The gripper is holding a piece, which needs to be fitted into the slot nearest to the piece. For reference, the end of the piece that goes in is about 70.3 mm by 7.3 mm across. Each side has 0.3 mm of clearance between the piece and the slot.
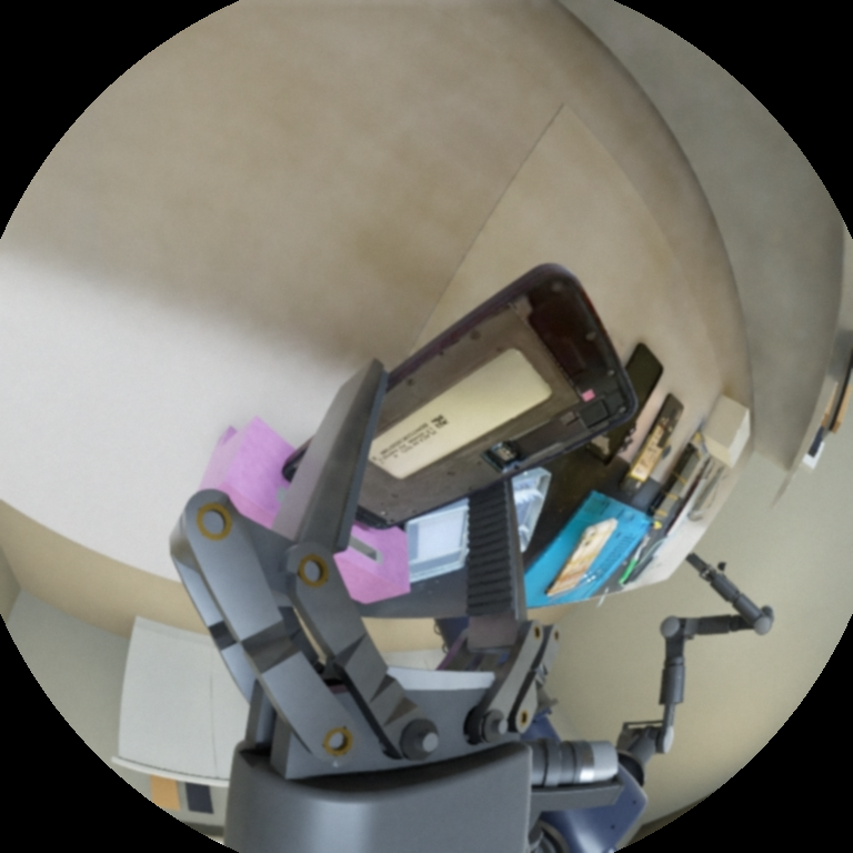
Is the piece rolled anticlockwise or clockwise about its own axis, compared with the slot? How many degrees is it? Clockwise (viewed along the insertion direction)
0°

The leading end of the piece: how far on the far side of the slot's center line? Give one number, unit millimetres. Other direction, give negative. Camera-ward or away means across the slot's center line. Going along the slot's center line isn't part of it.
-0.6

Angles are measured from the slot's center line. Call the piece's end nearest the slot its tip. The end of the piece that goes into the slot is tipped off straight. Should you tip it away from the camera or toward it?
toward

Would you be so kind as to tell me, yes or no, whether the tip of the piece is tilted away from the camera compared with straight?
Yes
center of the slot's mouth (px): (335, 531)
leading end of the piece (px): (332, 501)
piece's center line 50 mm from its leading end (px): (394, 467)
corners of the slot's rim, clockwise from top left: (288, 492), (376, 550), (376, 561), (285, 504)
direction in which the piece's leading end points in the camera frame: [-0.74, 0.45, 0.51]
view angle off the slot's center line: 50°
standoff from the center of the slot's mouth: 7.7 mm
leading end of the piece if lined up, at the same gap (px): (345, 527)
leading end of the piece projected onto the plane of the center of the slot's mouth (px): (322, 506)
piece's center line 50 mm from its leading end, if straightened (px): (407, 463)
